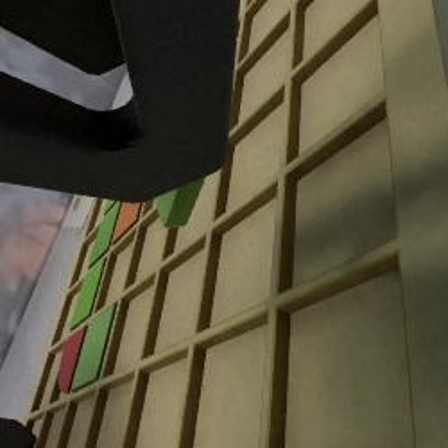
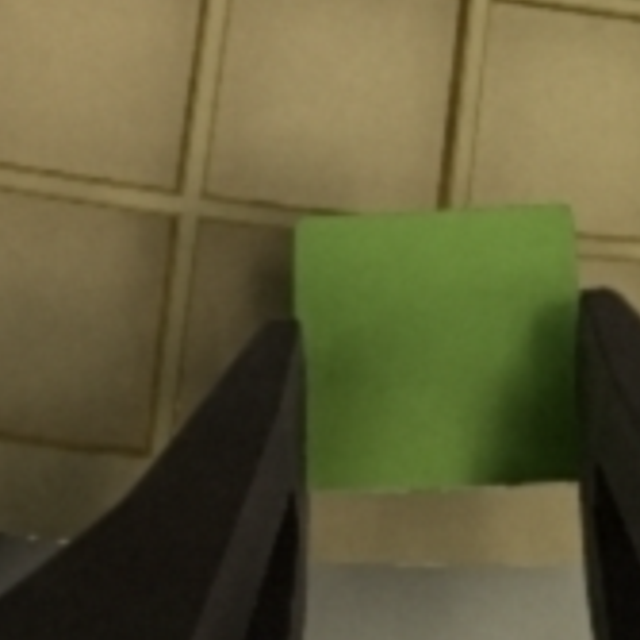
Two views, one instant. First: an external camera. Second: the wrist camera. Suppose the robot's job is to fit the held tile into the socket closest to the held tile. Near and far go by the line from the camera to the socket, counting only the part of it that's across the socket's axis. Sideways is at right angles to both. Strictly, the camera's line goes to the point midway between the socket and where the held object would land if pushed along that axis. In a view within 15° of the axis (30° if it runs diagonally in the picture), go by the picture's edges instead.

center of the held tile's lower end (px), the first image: (182, 118)
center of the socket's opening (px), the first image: (329, 199)
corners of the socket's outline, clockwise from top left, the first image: (285, 174), (384, 99), (395, 236), (277, 293)
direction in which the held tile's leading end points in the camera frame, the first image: [0.88, -0.12, 0.45]
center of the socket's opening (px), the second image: (310, 353)
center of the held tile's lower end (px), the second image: (439, 353)
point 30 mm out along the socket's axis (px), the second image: (393, 407)
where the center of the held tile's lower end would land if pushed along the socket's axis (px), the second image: (358, 314)
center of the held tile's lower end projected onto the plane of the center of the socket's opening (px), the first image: (311, 189)
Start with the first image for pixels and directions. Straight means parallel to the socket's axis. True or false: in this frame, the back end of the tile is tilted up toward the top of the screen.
False
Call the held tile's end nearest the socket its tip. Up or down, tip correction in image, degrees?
Down 27°
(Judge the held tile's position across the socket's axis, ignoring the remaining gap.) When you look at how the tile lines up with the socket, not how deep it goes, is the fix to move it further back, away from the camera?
No
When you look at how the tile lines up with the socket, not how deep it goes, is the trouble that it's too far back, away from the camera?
Yes
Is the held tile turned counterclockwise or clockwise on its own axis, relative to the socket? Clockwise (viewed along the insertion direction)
counterclockwise
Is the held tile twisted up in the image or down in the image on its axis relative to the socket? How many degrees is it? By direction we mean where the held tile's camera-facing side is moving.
7° up
